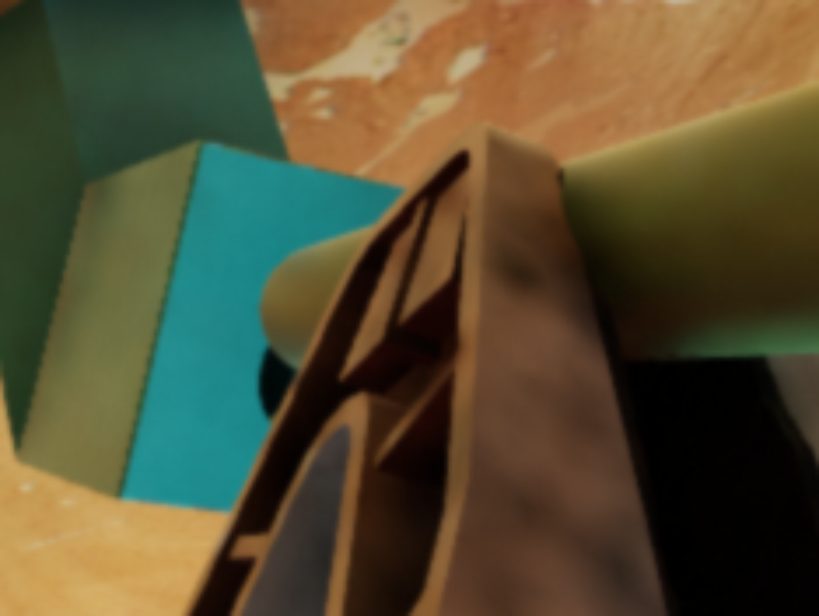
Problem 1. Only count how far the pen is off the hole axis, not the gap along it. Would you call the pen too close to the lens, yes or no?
Yes

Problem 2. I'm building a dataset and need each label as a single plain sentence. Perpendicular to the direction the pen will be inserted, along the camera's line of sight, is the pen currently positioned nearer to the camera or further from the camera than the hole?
It is positioned nearer to the camera.

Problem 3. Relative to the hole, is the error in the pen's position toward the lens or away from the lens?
Toward the lens

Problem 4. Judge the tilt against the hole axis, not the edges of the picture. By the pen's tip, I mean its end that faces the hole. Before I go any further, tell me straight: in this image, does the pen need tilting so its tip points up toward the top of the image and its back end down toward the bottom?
Yes

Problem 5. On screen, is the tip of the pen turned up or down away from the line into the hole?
down

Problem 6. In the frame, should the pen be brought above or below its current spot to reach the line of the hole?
Below
